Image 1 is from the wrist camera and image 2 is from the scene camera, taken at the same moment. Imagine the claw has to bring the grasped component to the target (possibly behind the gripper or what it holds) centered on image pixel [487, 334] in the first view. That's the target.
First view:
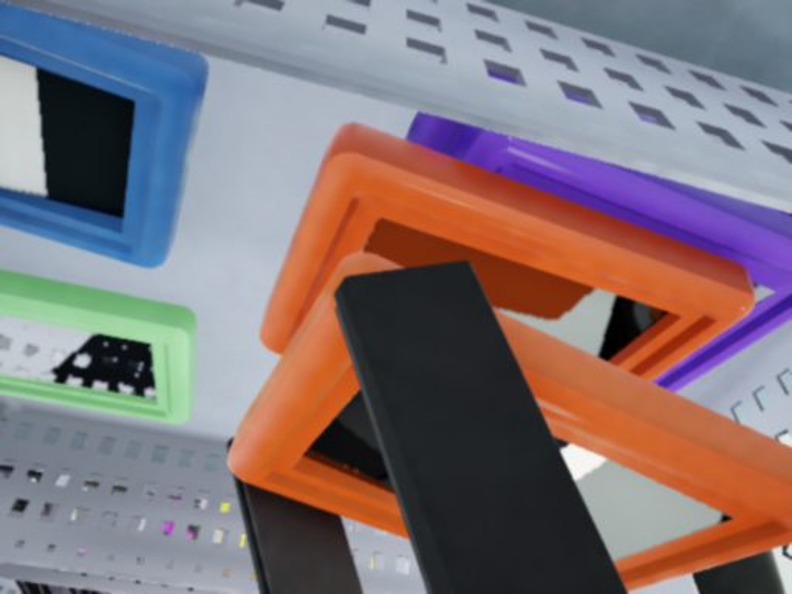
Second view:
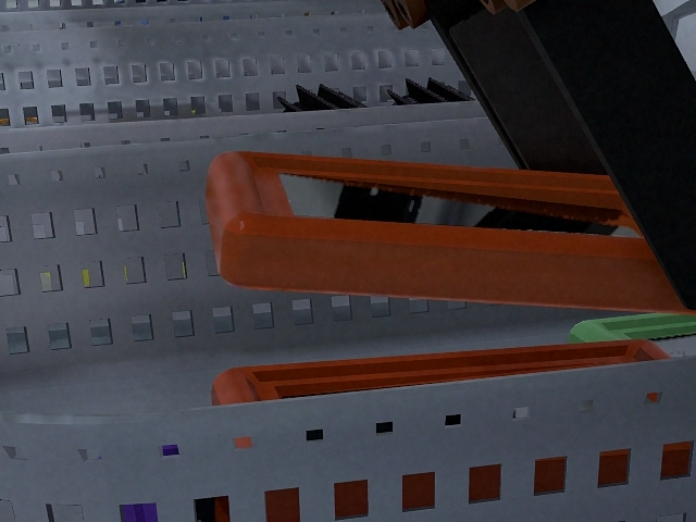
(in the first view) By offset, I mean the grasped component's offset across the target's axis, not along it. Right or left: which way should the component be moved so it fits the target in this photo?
left

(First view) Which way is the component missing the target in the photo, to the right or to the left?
It's missing it to the right.

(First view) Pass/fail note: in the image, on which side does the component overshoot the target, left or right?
Right

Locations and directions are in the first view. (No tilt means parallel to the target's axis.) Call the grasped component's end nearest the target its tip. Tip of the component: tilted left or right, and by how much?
Right by 5.1°

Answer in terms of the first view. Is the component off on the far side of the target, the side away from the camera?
No

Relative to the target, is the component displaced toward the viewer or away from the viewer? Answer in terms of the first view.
Toward the viewer

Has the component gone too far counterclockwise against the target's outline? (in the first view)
No

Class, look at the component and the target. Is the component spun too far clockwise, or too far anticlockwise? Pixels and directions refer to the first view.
clockwise

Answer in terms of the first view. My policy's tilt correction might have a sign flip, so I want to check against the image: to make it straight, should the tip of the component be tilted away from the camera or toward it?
The tip should be tilted toward the camera.
